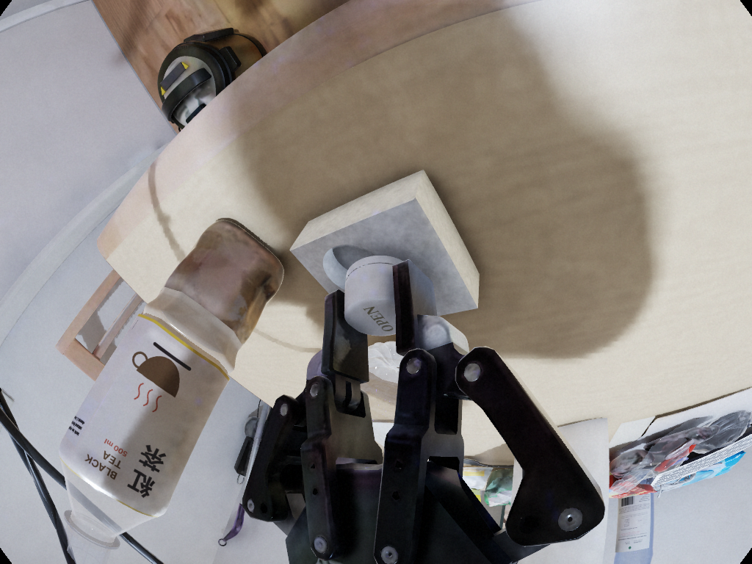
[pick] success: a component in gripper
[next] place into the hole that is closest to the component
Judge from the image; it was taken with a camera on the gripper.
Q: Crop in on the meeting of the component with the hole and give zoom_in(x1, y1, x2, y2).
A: zoom_in(290, 180, 500, 390)
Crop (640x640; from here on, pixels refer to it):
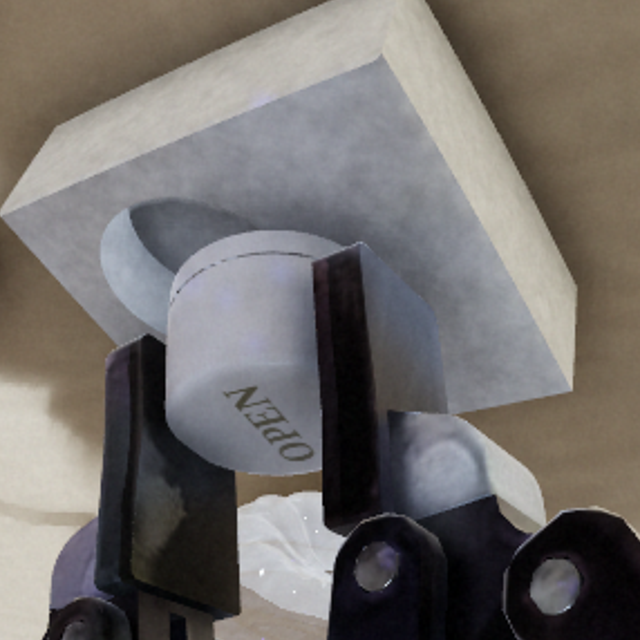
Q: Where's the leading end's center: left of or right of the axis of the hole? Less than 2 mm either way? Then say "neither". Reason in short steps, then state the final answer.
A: Leading end at (275, 302), hole at (195, 278)
Gap along the axis ≈ 4.0 mm
Pushed straight in, it lands at (282, 283)
Its miss has a component of 82.3 px right
Scale that way ≈ 6.58 px/mm
Offset = 82.3 / 6.58 = 12.5 mm
Answer: Right
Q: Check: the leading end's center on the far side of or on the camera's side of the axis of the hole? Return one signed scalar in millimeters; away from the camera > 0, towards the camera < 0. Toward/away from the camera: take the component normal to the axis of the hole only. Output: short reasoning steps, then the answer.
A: Leading end at (275, 302), hole at (195, 278)
Gap along the axis ≈ 4.0 mm
Pushed straight in, it lands at (282, 283)
Its miss has a component of 26.0 px towards the camera
Scale that way ≈ 4.44 px/mm
Offset = 26.0 / 4.44 = 5.9 mm
Answer: -5.9
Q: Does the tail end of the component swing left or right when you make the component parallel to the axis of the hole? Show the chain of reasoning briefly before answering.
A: Leading end at (275, 302)
20 mm back along its center line: (273, 418)
If it were straight, that would be at (240, 407)
The difference has a component of 35.1 px right
At about 7.42 px/mm, that's 35.1 / 7.42 = 4.7 mm
Its tail end leans asin(4.7 / 20) = 14° that way, so its leading end points left
Answer: Left
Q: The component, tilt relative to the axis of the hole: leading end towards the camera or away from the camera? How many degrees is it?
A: 1 degree towards
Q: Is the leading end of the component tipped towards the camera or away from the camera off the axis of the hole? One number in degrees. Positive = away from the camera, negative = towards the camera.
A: -1
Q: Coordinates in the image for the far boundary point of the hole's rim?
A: (176, 338)
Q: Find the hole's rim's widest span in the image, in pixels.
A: 205
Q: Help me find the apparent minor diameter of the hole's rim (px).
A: 138
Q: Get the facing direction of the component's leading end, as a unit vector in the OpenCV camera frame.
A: [0.03, -0.79, 0.62]
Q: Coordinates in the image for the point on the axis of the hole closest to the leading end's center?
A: (188, 296)
